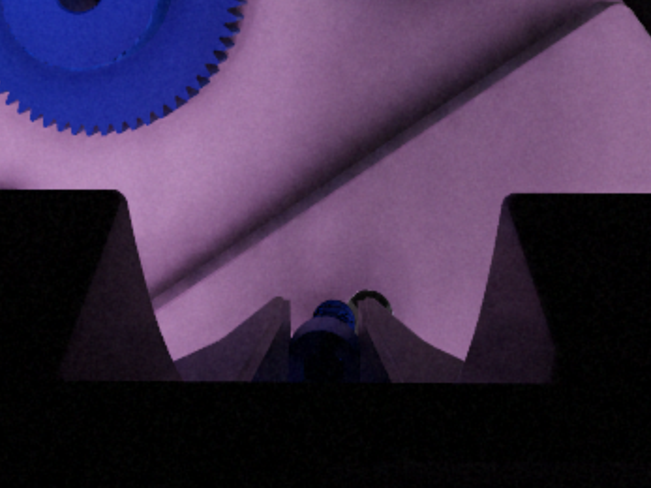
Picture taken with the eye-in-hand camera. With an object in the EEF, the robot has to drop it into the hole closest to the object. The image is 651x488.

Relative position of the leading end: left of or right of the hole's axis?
Left

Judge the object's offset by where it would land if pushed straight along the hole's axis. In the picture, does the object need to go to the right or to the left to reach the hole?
It needs to go to the right.

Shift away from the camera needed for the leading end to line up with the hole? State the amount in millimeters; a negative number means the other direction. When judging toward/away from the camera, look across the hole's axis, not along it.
0.2

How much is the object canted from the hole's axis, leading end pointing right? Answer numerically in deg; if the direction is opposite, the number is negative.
1

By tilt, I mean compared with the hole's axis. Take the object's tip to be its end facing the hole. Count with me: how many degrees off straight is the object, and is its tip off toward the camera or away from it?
5 degrees, away from the camera.

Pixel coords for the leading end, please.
[333, 322]

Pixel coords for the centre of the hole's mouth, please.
[368, 315]

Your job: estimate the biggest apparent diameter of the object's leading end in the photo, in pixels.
48 px

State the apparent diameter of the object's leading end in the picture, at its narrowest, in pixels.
44 px

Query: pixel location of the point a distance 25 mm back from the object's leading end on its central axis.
[322, 368]

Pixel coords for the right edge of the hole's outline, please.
[392, 319]

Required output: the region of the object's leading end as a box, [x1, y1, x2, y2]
[311, 298, 355, 346]

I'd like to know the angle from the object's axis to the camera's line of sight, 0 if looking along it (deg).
16°

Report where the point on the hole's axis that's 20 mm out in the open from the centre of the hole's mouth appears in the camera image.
[365, 360]

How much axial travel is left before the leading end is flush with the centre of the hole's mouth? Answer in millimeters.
6.9 mm

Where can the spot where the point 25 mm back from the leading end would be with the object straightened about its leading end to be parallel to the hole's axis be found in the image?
[322, 385]

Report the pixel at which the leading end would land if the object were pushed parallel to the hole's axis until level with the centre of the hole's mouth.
[336, 308]
